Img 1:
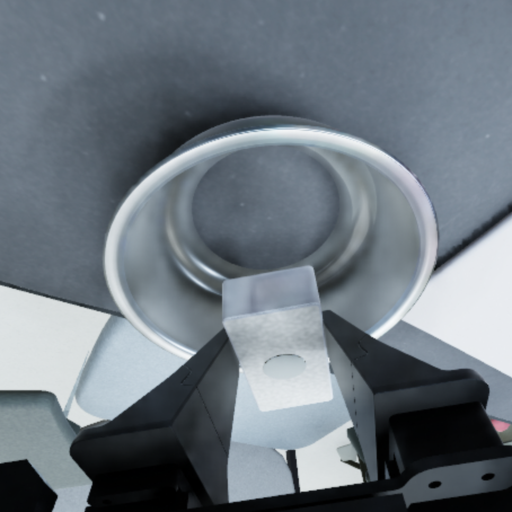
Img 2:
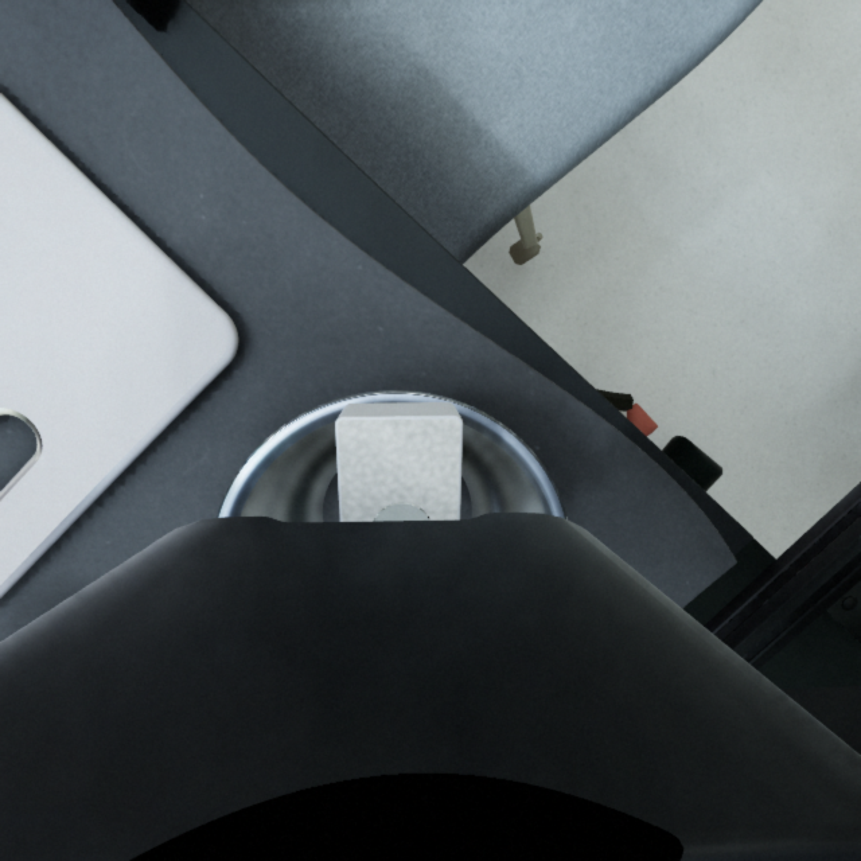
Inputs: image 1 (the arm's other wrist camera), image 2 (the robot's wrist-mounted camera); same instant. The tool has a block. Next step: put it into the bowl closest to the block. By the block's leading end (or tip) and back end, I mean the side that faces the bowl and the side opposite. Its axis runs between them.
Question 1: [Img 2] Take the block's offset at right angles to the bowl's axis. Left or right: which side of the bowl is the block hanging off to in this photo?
right
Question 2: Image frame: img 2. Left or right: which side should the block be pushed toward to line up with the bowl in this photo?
left
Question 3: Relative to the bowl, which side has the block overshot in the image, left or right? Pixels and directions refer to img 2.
Right
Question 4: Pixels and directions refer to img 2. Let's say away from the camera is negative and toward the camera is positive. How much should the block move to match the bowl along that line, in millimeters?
-26.6 mm
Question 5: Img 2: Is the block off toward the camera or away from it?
toward
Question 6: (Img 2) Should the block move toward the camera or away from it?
away
